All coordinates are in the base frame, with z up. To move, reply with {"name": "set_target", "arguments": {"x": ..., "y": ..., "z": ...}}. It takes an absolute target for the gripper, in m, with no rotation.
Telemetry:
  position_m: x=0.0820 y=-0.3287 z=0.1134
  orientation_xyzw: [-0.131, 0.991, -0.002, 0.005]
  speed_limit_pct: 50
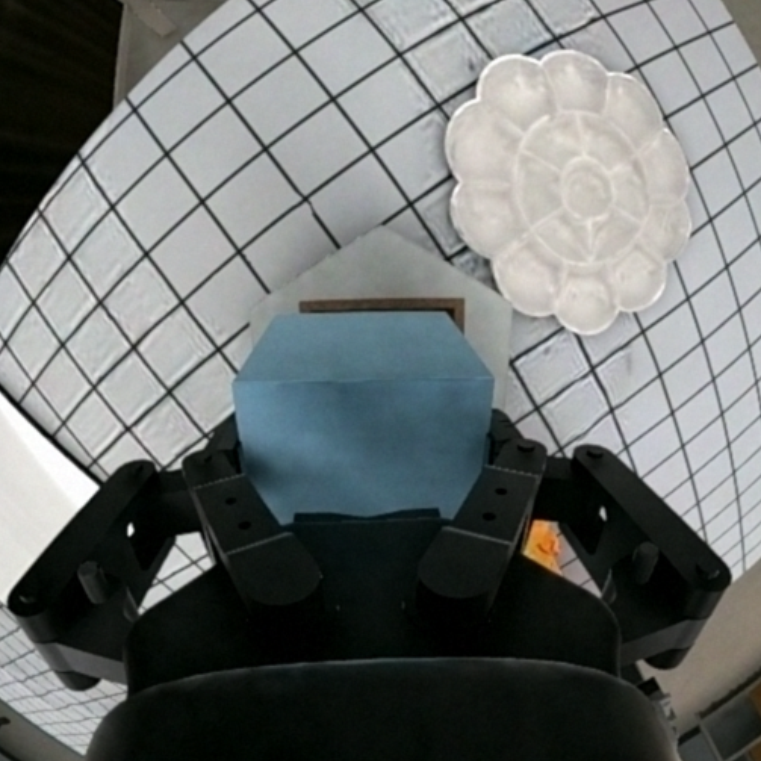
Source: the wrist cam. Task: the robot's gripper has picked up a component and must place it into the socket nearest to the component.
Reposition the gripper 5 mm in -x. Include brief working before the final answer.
Now at x=0.0820 y=-0.3287 z=0.1134
Move by x=-0.0050 y=0.0000 z=0.0000
x: 0.0820 - 0.0050 = 0.0770
y: -0.3287 + 0.0000 = -0.3287
z: 0.1134 + 0.0000 = 0.1134
Answer: {"name": "set_target", "arguments": {"x": 0.0770, "y": -0.3287, "z": 0.1134}}
